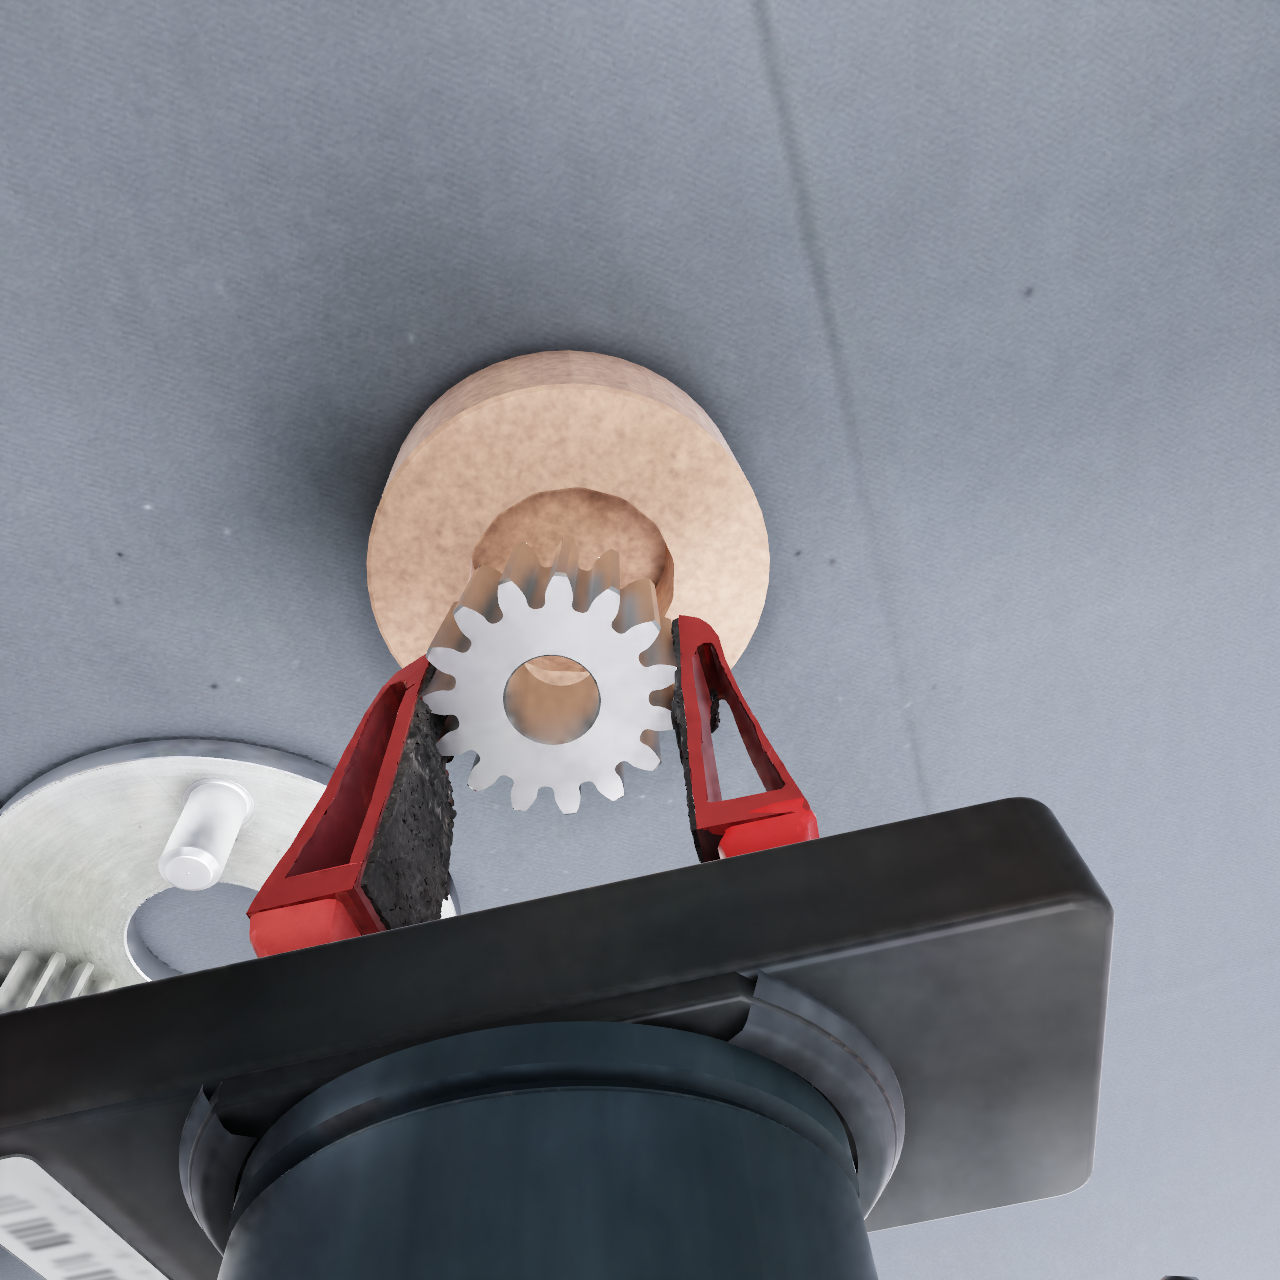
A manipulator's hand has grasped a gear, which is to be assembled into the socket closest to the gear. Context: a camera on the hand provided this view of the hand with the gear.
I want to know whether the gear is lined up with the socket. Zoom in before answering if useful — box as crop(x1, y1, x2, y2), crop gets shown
crop(240, 310, 750, 820)
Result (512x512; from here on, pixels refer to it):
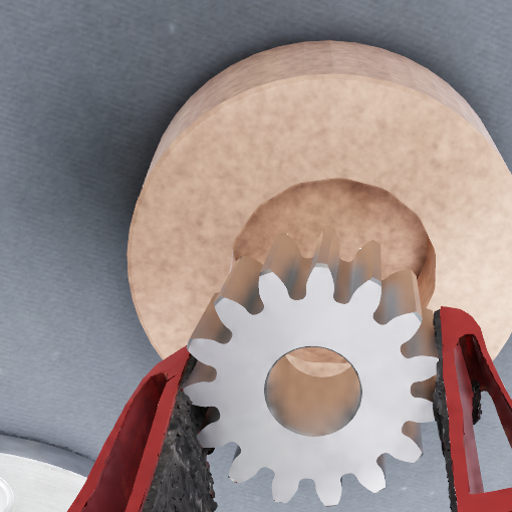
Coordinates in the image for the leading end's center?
(321, 338)
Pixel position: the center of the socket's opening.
(333, 276)
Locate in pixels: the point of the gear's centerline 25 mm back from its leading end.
(313, 391)
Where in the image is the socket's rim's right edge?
(437, 269)
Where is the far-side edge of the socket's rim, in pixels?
(339, 363)
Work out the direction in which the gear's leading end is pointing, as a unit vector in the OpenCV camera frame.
[-0.03, -0.33, 0.94]
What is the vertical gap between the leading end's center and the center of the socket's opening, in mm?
31.0 mm
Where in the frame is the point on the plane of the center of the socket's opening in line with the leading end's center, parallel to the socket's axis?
(318, 265)
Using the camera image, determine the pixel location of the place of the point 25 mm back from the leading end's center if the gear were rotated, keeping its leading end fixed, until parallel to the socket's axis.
(325, 416)
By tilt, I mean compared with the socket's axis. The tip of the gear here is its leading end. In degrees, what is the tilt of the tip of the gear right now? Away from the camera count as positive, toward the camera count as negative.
+11°
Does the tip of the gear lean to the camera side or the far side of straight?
It leans to the far side, by 11°.
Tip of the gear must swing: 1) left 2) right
1
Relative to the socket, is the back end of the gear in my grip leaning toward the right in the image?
No
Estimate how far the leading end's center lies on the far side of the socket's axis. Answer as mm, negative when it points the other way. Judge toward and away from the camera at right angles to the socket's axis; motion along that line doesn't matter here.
-2.9
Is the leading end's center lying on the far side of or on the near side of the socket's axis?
near side
